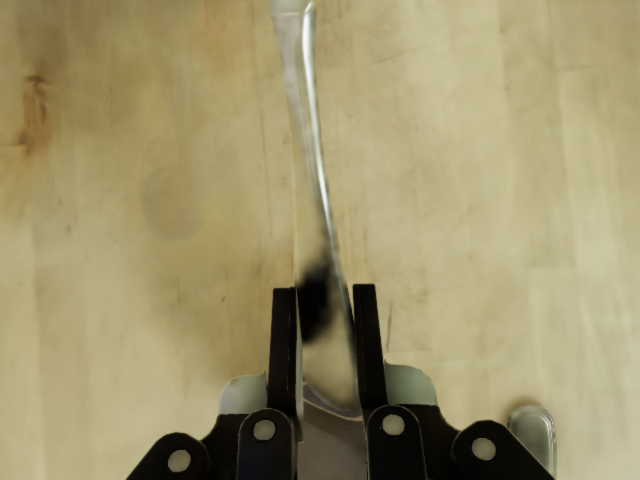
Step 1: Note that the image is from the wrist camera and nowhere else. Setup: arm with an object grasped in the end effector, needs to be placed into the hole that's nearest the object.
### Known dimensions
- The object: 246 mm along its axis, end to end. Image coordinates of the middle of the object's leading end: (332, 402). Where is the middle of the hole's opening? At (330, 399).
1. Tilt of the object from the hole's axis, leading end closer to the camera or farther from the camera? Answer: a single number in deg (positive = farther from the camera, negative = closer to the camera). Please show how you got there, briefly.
If it were straight, the object would be seen about 56° from end-on
It's seen about 42° from end-on
Its back end leans 56 - 42 = 14° closer to the camera, so its leading end points farther from the camera
So: +14
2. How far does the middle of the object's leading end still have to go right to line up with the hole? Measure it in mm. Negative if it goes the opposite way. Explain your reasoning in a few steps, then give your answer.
Leading end at (332, 402), hole at (330, 399)
Gap along the axis ≈ 4.3 mm
Pushed straight in, it lands at (334, 413)
Its miss has a component of 2.1 px right
Scale that way ≈ 3.05 px/mm
Offset = 2.1 / 3.05 = 0.7 mm
So: -0.7
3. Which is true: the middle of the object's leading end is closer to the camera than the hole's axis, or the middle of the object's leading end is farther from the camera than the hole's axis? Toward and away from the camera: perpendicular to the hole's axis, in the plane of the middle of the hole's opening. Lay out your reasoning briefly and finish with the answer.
Leading end at (332, 402), hole at (330, 399)
Gap along the axis ≈ 4.3 mm
Pushed straight in, it lands at (334, 413)
Its miss has a component of 14.0 px closer to the camera
Scale that way ≈ 1.81 px/mm
Offset = 14.0 / 1.81 = 7.7 mm
So: Closer
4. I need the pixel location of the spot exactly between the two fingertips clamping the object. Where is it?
(325, 306)
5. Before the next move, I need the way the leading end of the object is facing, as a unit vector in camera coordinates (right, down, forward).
[0.09, 0.85, 0.52]
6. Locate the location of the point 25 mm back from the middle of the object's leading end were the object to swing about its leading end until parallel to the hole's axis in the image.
(325, 331)
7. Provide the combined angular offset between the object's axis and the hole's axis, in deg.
14
